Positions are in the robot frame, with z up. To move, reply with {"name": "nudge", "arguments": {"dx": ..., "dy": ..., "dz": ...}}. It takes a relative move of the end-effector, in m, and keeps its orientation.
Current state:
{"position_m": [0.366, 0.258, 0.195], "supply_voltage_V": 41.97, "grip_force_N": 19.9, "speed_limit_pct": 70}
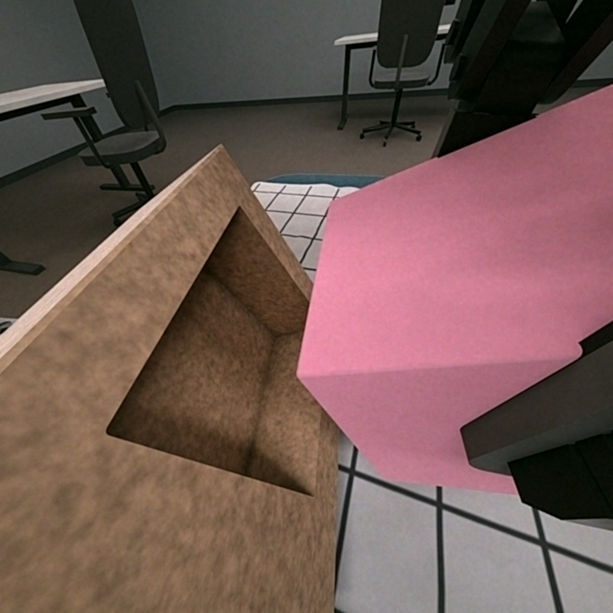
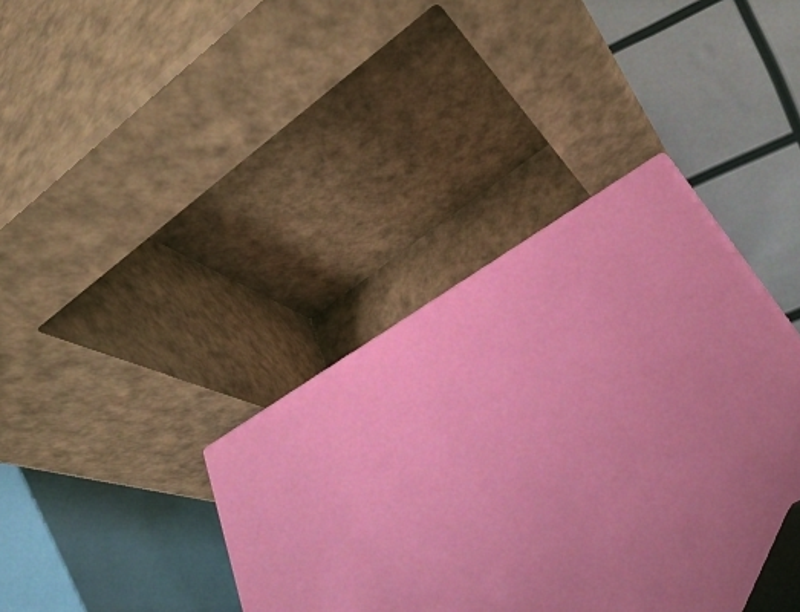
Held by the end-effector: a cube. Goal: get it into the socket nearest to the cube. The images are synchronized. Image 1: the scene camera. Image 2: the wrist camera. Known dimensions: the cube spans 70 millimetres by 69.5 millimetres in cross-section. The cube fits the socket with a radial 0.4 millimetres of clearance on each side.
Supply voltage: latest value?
41.97 V

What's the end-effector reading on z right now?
0.195
